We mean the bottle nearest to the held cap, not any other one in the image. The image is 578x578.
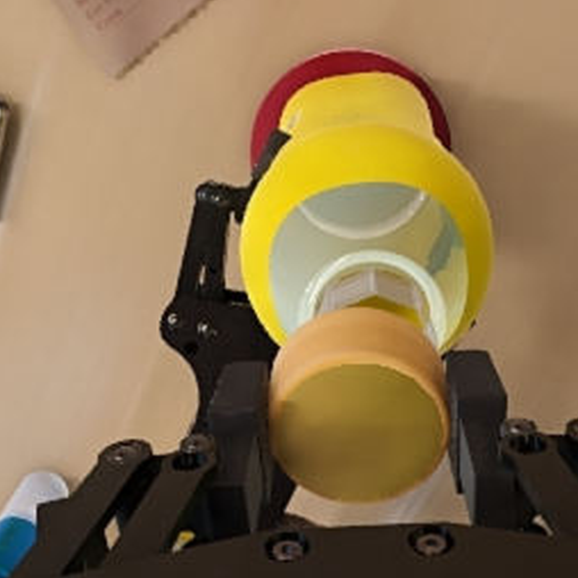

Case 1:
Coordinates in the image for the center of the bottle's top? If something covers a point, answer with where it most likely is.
(374, 349)
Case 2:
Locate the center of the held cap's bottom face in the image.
(357, 384)
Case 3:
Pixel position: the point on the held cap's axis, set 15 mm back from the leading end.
(359, 431)
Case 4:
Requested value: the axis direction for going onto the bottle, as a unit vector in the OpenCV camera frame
[0.00, -0.44, 0.90]
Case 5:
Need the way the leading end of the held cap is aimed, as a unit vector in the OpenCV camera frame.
[0.00, -0.52, 0.86]
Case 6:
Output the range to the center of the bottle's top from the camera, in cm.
15.9 cm
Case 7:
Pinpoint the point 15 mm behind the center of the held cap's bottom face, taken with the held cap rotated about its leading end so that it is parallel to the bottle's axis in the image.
(359, 424)
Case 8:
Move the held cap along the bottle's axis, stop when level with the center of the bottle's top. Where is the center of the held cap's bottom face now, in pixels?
(356, 346)
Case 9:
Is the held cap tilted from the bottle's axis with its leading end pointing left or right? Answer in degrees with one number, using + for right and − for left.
1
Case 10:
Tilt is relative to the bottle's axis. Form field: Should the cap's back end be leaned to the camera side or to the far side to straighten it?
The back end should be leaned 5° to the camera side.
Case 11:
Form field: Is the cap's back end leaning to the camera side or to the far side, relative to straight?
The back end leans 5° to the far side.
